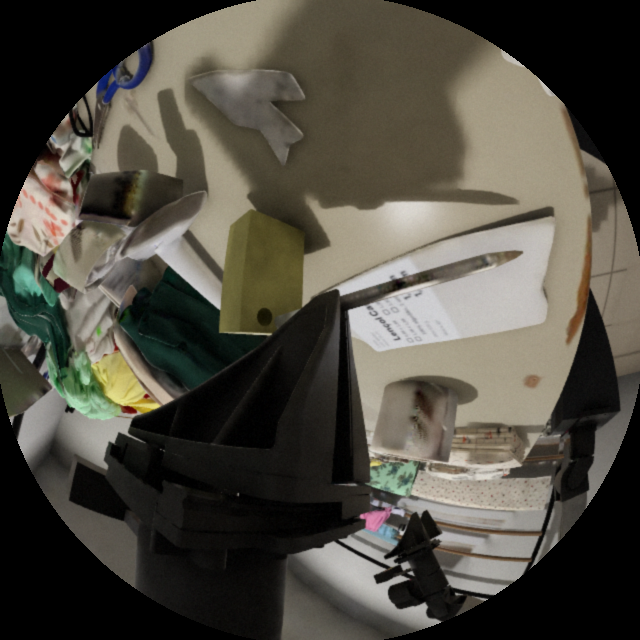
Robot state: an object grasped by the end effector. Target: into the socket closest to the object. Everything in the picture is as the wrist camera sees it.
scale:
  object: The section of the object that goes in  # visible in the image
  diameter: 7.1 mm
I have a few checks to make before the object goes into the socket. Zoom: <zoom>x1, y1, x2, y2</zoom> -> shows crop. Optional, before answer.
<zoom>210, 280, 310, 380</zoom>
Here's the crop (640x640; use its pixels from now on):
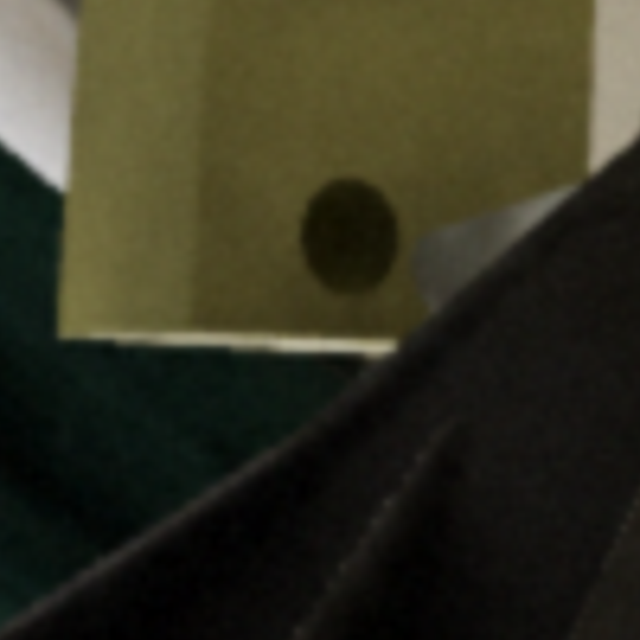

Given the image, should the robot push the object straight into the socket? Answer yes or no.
No. Swing the object's back end 10° toward the bottom of the picture and 18° to the near side, pivoting on its leading end. Shift the object 0.4 cm toward the top of the picture and 0.2 cm to the near side. Then push it straight in.

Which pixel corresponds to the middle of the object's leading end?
(438, 275)

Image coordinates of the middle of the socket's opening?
(350, 236)

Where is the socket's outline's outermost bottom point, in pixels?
(356, 296)

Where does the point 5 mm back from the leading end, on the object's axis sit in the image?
(487, 259)

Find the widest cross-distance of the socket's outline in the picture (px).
117

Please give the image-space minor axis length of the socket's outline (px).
96

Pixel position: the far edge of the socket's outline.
(398, 232)

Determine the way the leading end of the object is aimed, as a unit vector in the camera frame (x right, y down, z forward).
[-0.88, 0.25, 0.40]

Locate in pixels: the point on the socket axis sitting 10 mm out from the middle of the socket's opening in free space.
(419, 228)

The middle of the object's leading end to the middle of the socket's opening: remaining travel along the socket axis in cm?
1.0 cm

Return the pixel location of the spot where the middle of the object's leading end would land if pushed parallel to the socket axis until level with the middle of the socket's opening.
(370, 280)
